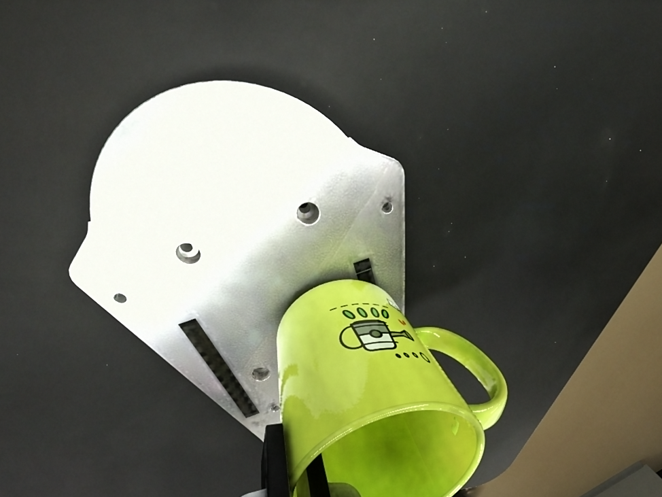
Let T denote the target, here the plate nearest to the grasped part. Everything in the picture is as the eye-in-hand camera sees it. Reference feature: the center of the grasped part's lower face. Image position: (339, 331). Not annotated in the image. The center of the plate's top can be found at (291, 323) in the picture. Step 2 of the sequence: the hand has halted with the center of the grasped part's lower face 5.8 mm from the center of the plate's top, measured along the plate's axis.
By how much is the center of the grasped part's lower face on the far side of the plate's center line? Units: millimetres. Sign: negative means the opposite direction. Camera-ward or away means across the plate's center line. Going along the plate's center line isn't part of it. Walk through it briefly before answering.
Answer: Leading end at (339, 331), plate at (291, 323)
Gap along the axis ≈ 5.8 mm
Pushed straight on, it lands at (338, 326)
Its miss has a component of 13.6 px away from the camera
Scale that way ≈ 1.17 px/mm
Offset = 13.6 / 1.17 = 11.6 mm
Answer: 11.6
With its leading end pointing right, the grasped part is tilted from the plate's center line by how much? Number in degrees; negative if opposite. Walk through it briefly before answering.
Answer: Leading end at (339, 331)
50 mm back along its center line: (360, 390)
If it were straight, that would be at (358, 392)
The difference has a component of 2.2 px right
At about 1.86 px/mm, that's 2.2 / 1.86 = 1.2 mm
Its rear end leans asin(1.2 / 50) = 1° that way, so its leading end points left
Answer: -1
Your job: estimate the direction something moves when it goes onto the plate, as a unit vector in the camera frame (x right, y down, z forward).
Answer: [-0.22, -0.45, 0.87]
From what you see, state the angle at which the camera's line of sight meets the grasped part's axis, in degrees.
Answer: 41°
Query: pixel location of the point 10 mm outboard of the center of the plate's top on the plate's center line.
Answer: (292, 333)
